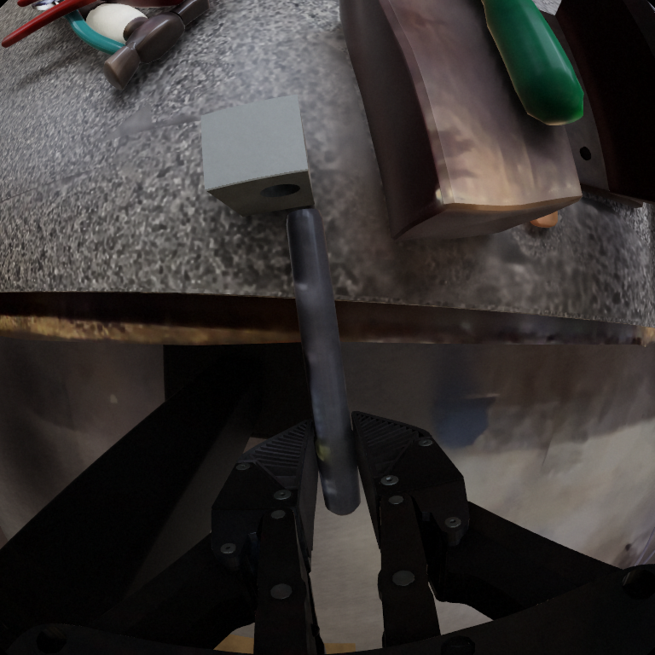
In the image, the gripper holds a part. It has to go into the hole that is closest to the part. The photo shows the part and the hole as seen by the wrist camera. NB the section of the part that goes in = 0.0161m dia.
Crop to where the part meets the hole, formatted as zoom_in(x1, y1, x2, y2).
zoom_in(170, 140, 370, 340)
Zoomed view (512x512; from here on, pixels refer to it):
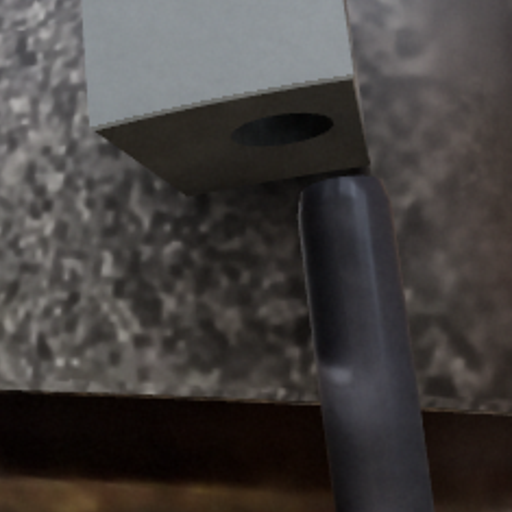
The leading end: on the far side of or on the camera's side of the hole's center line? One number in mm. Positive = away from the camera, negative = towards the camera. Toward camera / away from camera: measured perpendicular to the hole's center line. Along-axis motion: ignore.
-0.7
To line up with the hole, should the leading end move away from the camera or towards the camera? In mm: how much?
Away, 0.7 mm
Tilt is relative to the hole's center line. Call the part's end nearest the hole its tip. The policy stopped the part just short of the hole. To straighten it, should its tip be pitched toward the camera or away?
Its tip should be pitched toward the camera.
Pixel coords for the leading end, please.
(342, 187)
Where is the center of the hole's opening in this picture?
(282, 130)
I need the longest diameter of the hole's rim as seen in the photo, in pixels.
105 px
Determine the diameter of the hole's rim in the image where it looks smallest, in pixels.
30 px
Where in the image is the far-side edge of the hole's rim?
(285, 144)
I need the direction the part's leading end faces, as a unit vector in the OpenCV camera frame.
[-0.13, -0.99, -0.08]
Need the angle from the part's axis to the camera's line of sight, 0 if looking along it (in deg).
74°
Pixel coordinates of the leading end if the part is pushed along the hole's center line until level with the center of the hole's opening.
(332, 122)
